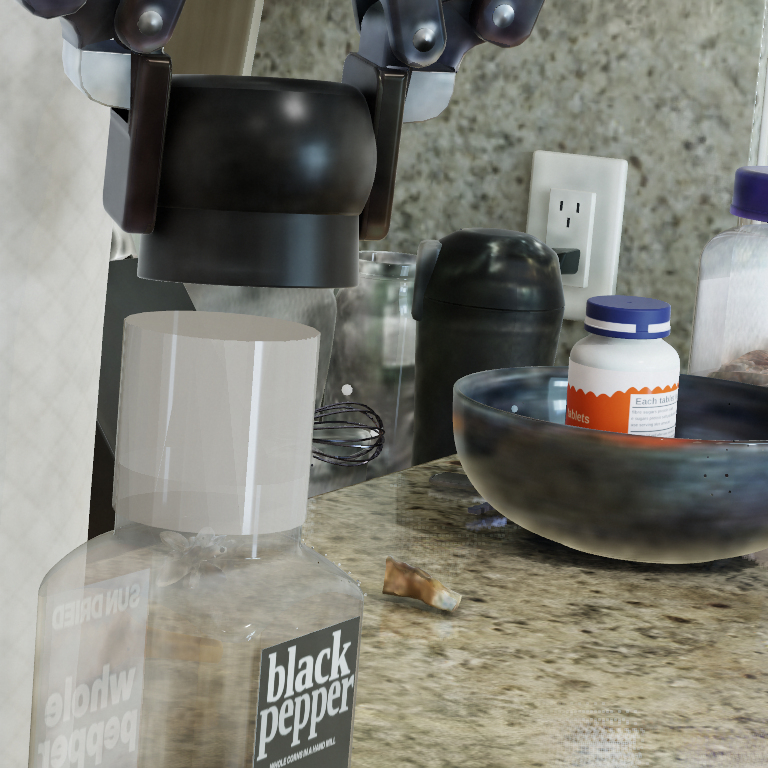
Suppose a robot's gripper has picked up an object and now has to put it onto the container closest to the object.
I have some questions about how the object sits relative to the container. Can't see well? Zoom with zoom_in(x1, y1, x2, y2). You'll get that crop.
zoom_in(10, 0, 460, 450)
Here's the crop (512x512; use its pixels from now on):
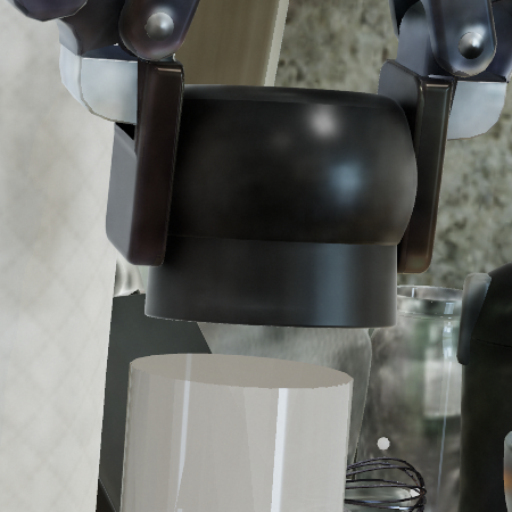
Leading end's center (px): x=271, y=320
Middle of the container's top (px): x=242, y=370
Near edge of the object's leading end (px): x=270, y=326
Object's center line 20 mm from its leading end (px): x=275, y=214
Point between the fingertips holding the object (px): x=269, y=269
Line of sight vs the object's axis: 87°
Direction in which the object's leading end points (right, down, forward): [-0.05, 1.00, 0.09]
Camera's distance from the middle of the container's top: 50.9 cm
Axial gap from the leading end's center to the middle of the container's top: 9 mm
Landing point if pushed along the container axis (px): x=267, y=369
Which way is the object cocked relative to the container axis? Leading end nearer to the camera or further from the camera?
Nearer
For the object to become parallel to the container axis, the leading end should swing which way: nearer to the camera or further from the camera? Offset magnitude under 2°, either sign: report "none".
Further
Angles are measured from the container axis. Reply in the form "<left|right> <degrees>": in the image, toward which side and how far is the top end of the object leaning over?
left 2
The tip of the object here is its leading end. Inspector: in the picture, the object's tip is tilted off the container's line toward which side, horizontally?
Right
